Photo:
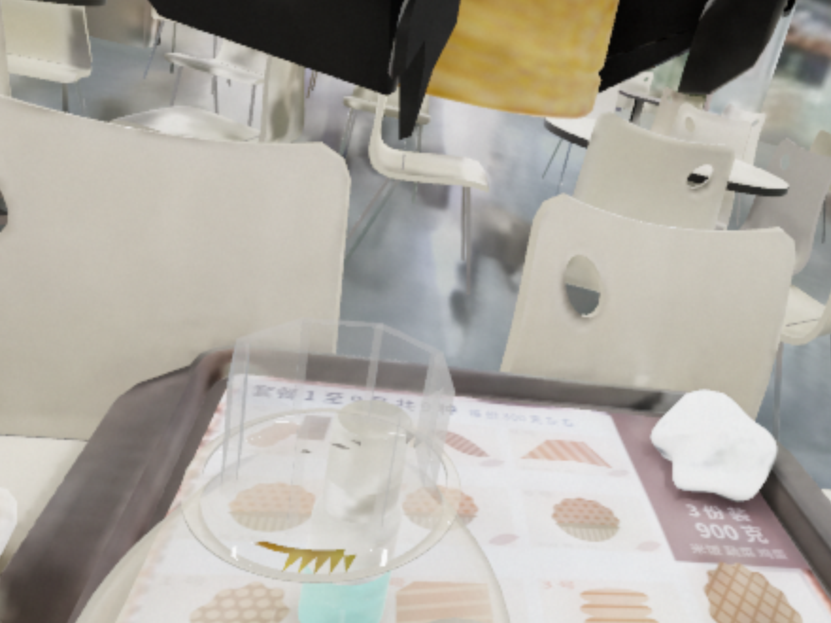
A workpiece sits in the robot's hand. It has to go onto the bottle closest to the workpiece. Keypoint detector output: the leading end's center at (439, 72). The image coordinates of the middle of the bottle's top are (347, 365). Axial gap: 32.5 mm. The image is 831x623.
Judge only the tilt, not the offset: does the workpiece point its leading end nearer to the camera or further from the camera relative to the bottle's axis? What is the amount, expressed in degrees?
further, 1°
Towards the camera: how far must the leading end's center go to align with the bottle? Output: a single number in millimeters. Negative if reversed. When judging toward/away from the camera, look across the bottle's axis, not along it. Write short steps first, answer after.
Leading end at (439, 72), bottle at (347, 365)
Gap along the axis ≈ 32.5 mm
Pushed straight on, it lands at (386, 377)
Its miss has a component of 7.5 px nearer to the camera
Scale that way ≈ 4.54 px/mm
Offset = 7.5 / 4.54 = 1.7 mm
So: -1.7
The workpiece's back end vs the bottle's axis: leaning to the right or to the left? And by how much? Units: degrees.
0°
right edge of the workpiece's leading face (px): (588, 110)
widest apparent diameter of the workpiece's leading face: 336 px
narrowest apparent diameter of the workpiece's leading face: 43 px
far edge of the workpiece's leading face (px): (438, 54)
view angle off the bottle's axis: 61°
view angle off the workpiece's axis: 83°
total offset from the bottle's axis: 4.4 mm
